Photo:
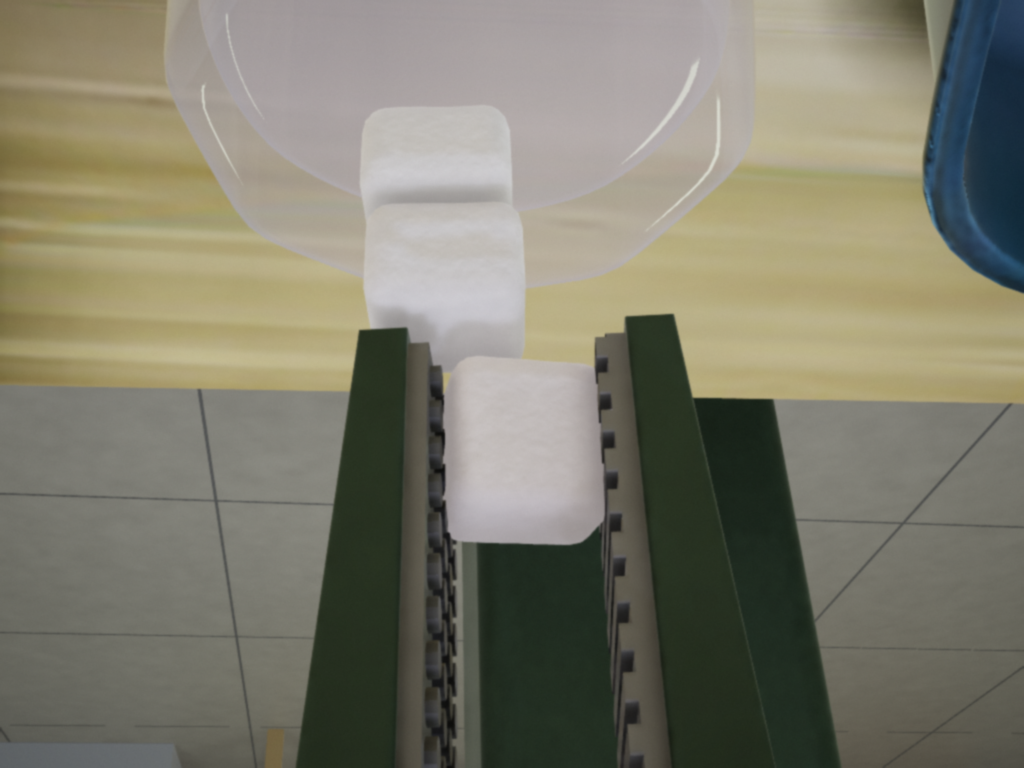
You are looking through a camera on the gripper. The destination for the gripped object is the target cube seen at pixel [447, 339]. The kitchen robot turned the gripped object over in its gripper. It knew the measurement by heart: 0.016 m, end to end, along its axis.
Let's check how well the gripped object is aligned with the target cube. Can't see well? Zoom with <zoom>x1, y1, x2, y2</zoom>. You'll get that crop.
<zoom>180, 110, 740, 670</zoom>
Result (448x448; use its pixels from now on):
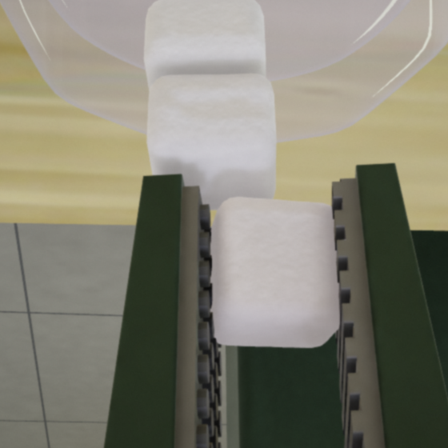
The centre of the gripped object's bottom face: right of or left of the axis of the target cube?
right
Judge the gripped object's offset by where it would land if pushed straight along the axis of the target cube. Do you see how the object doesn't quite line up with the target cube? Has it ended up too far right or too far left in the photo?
It's ended up too far right.
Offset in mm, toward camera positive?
-3 mm
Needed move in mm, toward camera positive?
3 mm
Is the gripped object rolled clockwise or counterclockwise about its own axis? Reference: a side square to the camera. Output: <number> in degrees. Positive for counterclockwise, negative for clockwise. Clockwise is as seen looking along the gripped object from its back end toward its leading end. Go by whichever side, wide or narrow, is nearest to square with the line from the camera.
-13
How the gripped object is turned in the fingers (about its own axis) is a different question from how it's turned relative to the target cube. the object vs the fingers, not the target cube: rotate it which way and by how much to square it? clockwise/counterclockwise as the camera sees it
counterclockwise, 14°
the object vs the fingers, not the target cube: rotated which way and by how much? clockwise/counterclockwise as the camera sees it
clockwise, 14°
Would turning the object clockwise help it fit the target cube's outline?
No.
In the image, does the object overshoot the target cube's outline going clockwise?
Yes.
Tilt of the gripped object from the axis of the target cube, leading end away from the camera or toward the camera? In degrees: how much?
toward, 6°
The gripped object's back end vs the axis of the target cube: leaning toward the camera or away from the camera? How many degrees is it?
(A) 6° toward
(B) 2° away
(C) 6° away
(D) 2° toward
C
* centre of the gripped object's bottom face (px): [272, 215]
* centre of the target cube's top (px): [213, 183]
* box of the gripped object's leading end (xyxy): [206, 188, 344, 240]
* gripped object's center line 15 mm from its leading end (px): [277, 325]
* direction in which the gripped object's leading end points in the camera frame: [-0.03, -0.89, 0.46]
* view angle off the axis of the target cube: 54°
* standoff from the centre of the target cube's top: 3 mm
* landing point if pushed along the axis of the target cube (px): [271, 193]
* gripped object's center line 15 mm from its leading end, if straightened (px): [277, 319]
